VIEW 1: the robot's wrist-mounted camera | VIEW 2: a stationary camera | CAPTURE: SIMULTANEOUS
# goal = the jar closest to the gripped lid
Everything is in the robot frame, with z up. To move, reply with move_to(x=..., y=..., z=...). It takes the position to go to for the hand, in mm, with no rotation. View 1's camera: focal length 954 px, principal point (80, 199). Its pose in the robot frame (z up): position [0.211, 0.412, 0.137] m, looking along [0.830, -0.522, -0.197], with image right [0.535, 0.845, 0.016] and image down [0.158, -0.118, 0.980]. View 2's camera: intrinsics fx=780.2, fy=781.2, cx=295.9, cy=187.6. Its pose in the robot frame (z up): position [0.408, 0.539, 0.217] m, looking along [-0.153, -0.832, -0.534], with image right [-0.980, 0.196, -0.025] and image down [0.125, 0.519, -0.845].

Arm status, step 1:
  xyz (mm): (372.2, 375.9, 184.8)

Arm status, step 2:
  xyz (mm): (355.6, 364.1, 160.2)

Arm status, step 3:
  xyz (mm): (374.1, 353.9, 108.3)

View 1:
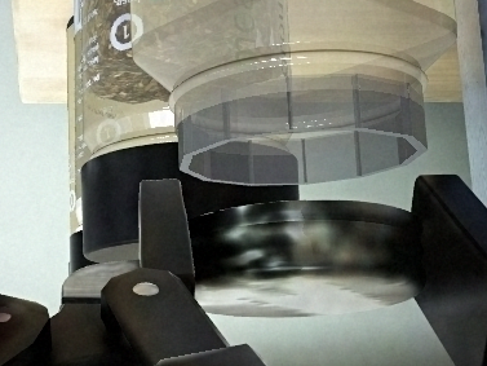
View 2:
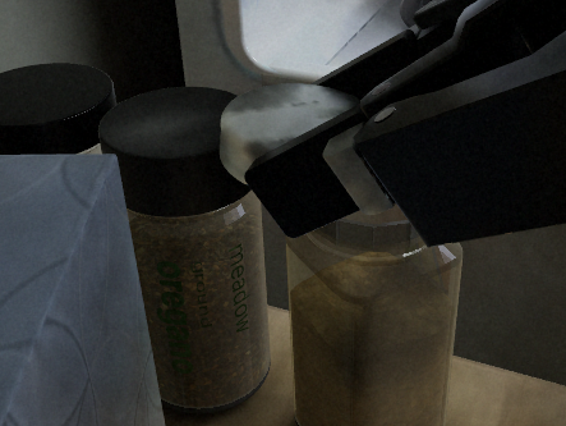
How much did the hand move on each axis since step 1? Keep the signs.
(1.9, -22.0, -76.5)
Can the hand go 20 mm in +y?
move_to(x=374.1, y=373.9, z=108.3)
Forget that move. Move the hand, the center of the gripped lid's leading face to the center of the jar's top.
move_to(x=355.0, y=362.4, z=99.8)
